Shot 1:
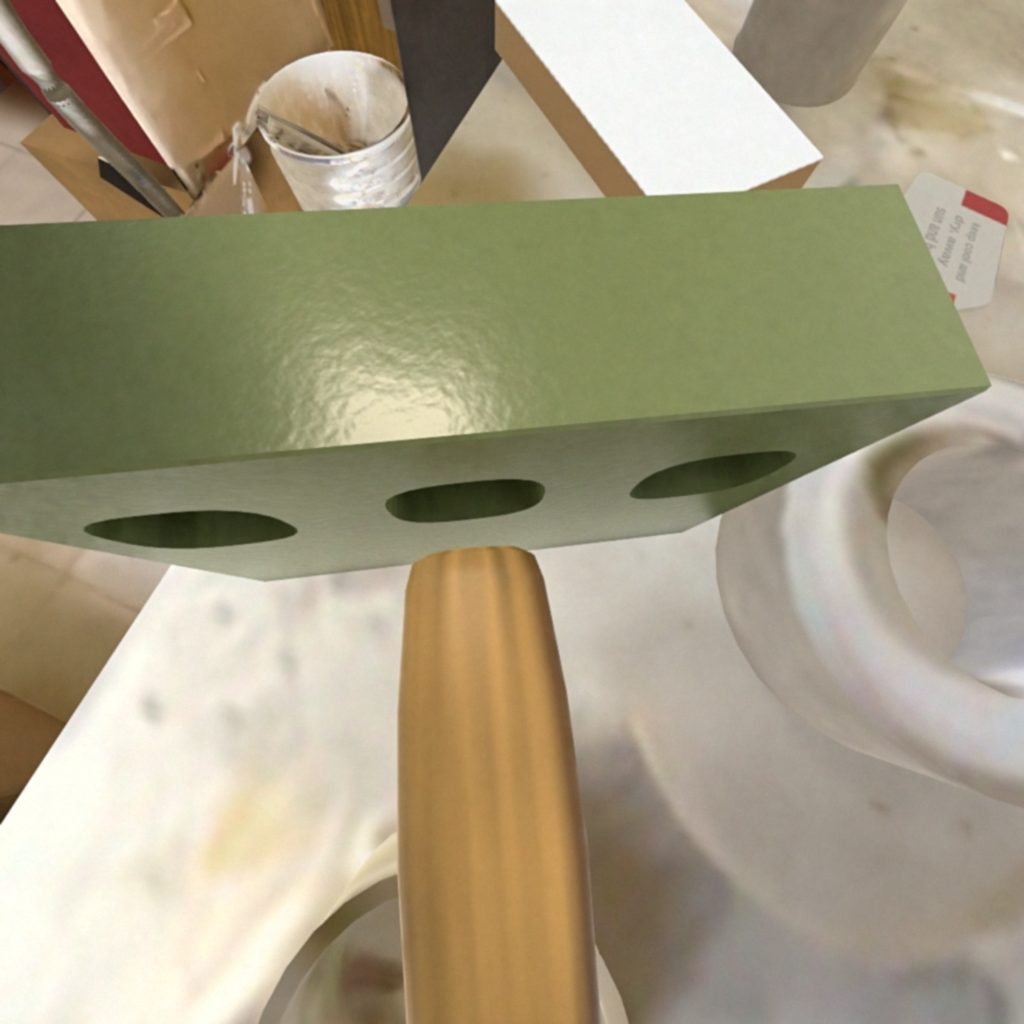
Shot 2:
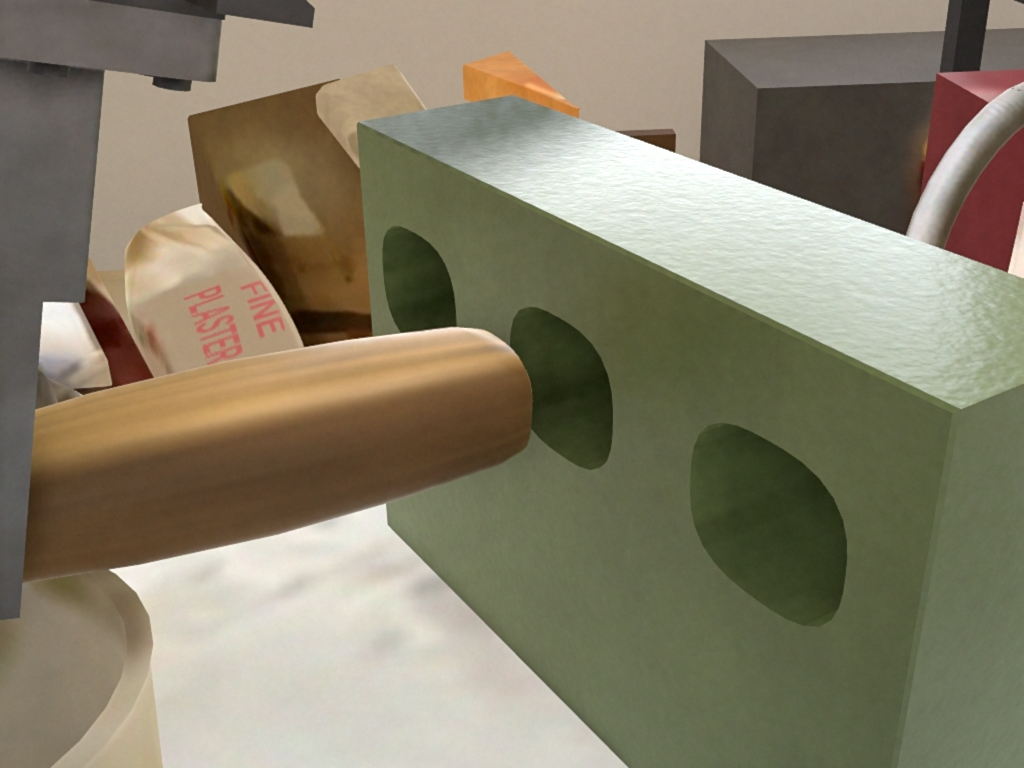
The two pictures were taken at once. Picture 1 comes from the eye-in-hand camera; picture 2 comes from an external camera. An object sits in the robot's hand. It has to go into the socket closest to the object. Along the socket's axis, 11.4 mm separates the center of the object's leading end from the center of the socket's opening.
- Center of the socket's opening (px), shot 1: [467, 503]
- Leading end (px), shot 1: [474, 556]
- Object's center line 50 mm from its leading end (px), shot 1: [496, 878]
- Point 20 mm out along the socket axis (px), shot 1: [478, 603]
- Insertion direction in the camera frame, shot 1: [-0.13, -0.96, 0.25]
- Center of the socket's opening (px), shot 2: [558, 387]
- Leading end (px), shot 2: [504, 388]
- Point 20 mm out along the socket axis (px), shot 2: [460, 418]
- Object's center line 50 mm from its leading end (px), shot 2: [215, 454]
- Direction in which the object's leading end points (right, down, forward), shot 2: [0.86, -0.20, 0.47]
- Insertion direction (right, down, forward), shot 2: [0.84, -0.26, 0.47]
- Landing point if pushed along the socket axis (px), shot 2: [559, 371]
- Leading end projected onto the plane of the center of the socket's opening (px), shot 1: [468, 498]

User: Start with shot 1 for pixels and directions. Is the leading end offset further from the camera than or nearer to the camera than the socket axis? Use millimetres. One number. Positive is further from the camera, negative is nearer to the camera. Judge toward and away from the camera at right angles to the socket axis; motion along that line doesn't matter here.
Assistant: -3

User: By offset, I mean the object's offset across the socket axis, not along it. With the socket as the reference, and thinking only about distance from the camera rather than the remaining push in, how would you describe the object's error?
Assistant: Closer to the camera than the target

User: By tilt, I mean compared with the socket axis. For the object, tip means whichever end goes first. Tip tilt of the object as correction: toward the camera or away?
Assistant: As correction, the tip should be tilted 3° toward the camera.

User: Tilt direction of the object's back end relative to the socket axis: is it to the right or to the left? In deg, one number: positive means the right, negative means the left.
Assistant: -2

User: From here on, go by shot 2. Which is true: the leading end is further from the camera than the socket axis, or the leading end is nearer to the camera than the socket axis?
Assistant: Nearer

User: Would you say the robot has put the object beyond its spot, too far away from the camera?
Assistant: No
